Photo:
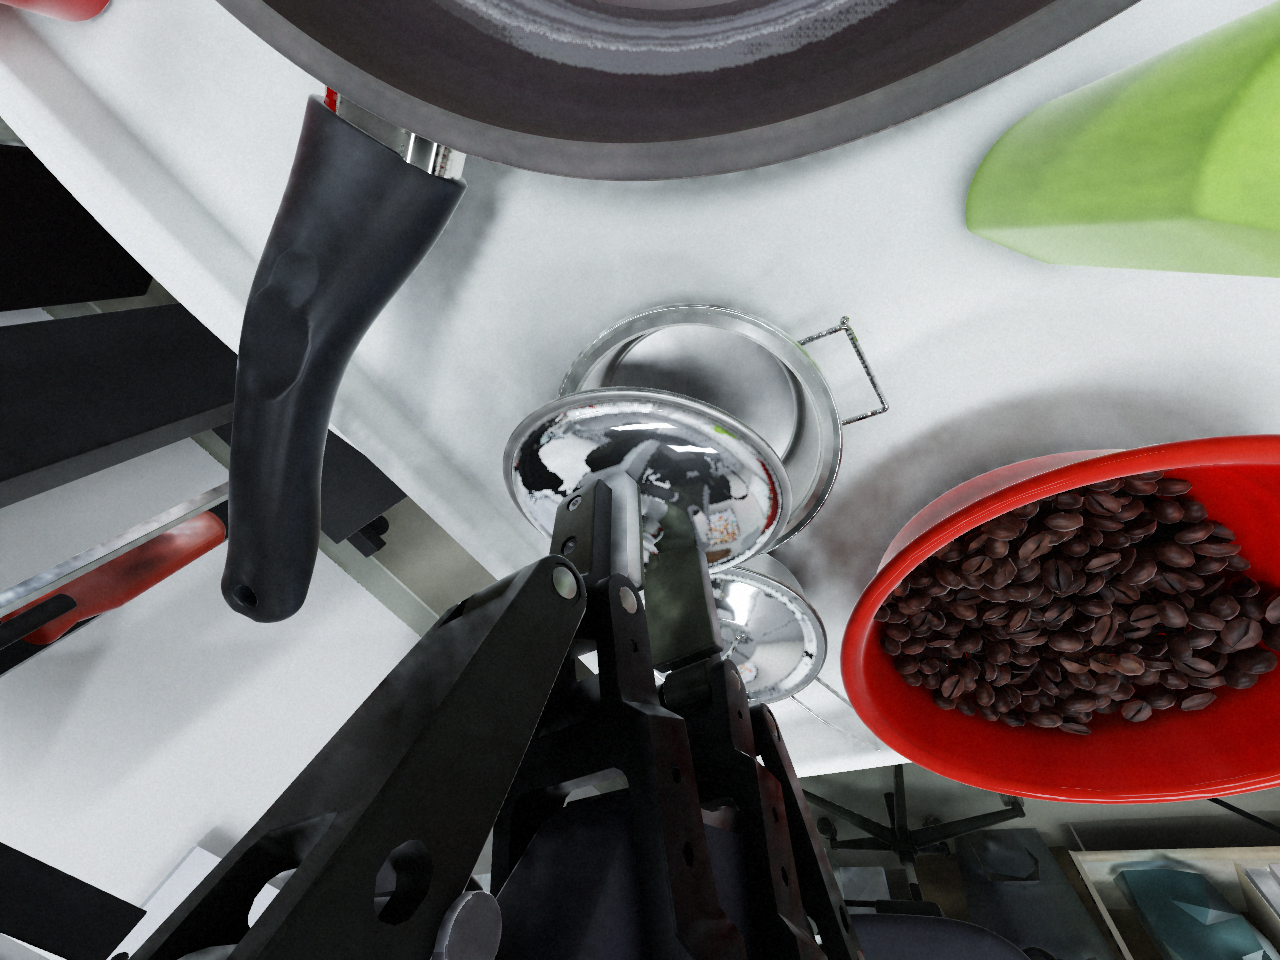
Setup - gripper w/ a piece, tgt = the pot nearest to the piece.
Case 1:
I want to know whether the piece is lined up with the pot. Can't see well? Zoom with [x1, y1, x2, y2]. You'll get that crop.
[310, 90, 930, 710]
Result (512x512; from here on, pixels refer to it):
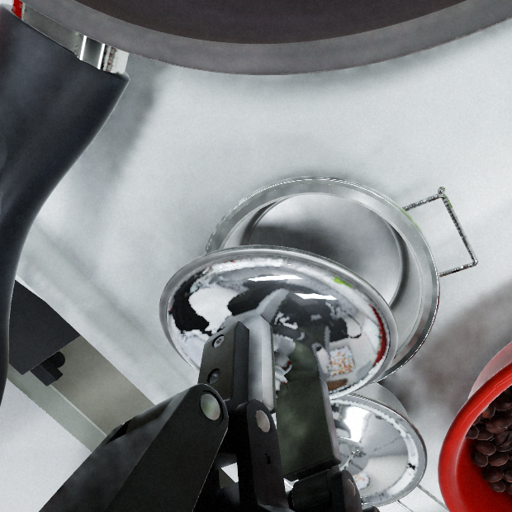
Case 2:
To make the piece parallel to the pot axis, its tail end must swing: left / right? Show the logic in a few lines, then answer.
Leading end at x=275, y=339
10 mm back along its center line: x=271, y=359
If it were straight, that would be at x=269, y=353
The difference has a component of 3.0 px right
At about 2.58 px/mm, that's 3.0 / 2.58 = 1.2 mm
Its tail end leans asin(1.2 / 10) = 7° that way, so its leading end points left
Final answer: Left
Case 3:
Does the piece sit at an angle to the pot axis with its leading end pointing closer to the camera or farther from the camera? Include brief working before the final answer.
If it were straight, the piece would be seen about 35° from end-on
It's seen about 53° from end-on
Its tail end leans 53 - 35 = 18° farther from the camera, so its leading end points closer to the camera
Final answer: Closer
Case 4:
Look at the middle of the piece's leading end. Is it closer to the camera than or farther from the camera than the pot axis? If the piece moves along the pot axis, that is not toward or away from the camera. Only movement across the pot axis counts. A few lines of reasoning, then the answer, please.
Leading end at x=275, y=339, pot at x=311, y=302
Gap along the axis ≈ 16.9 mm
Pushed straight on, it lands at x=282, y=318
Its miss has a component of 23.8 px farther from the camera
Scale that way ≈ 1.98 px/mm
Offset = 23.8 / 1.98 = 12.0 mm
Final answer: Farther
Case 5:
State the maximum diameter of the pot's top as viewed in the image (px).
241
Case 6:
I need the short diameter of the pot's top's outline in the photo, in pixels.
215
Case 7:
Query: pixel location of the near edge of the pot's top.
x=352, y=179
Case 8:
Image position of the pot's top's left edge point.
x=199, y=268
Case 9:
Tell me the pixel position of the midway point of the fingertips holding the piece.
x=274, y=358
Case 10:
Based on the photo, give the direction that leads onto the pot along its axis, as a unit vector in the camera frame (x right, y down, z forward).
[0.20, -0.50, 0.84]
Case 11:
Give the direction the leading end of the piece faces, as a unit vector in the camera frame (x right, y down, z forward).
[0.15, -0.75, 0.64]
